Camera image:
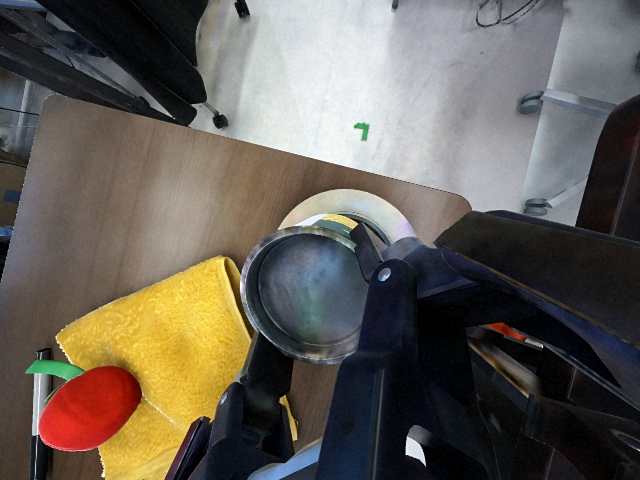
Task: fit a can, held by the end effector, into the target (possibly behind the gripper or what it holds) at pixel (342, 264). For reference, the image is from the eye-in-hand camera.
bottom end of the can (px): x=329, y=259
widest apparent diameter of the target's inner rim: 104 px
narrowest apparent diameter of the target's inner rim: 101 px
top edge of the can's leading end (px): x=327, y=213
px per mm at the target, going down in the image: 1.3
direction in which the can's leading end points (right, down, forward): [0.20, -0.24, 0.95]
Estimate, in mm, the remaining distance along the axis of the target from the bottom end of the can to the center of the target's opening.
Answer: Unclear when looking along the axis: probably 0 to 15 mm. A side view would help.
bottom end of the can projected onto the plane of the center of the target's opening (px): x=330, y=257
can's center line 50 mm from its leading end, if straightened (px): x=318, y=269
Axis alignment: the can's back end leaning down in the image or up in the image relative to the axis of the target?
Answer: down
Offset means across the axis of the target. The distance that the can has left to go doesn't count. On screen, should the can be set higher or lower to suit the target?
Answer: lower
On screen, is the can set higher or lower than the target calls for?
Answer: higher
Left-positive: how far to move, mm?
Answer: -8.5 mm
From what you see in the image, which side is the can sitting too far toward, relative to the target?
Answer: The left
